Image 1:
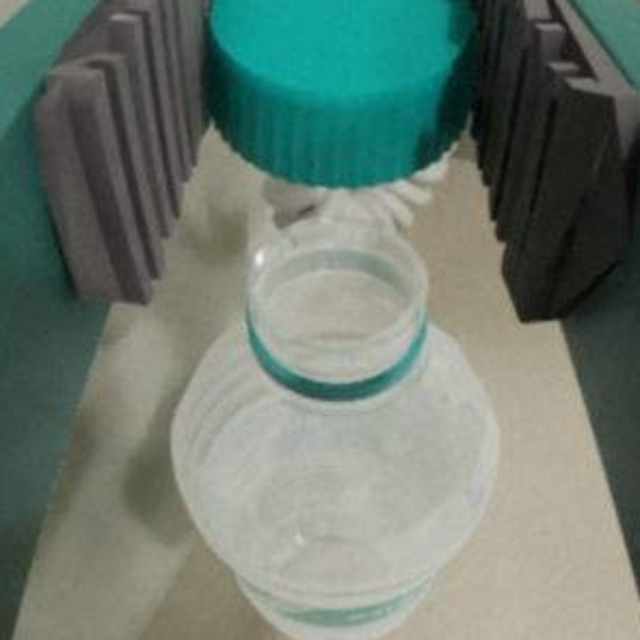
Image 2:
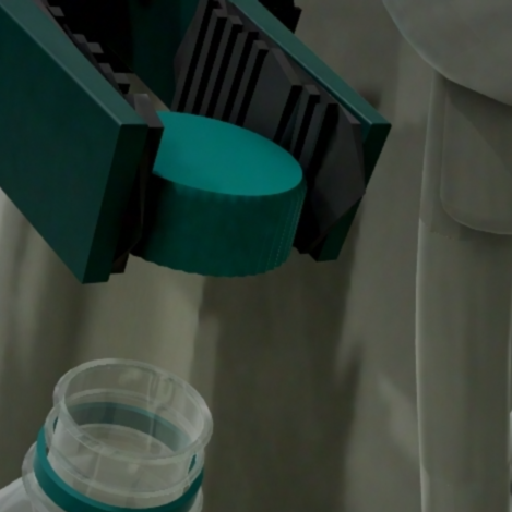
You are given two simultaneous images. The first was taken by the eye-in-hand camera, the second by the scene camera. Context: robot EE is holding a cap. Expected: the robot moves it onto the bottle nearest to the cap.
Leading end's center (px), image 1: (339, 91)
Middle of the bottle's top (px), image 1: (337, 275)
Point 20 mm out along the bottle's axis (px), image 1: (338, 187)
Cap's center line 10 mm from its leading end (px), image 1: (341, 23)
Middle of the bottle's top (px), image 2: (135, 405)
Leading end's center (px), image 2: (188, 225)
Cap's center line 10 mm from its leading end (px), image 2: (202, 163)
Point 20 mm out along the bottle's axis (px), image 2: (162, 309)
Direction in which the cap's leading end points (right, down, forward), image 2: [-0.23, 0.81, 0.54]
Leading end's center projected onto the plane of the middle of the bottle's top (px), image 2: (137, 407)
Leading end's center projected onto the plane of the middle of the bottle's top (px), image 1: (336, 272)

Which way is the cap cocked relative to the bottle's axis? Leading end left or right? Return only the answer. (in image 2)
Right

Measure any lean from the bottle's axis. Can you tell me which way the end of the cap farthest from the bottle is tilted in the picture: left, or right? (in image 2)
Left

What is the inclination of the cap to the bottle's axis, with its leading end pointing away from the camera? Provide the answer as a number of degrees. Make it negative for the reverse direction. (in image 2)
-3

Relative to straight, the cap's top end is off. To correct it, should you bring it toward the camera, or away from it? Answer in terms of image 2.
toward
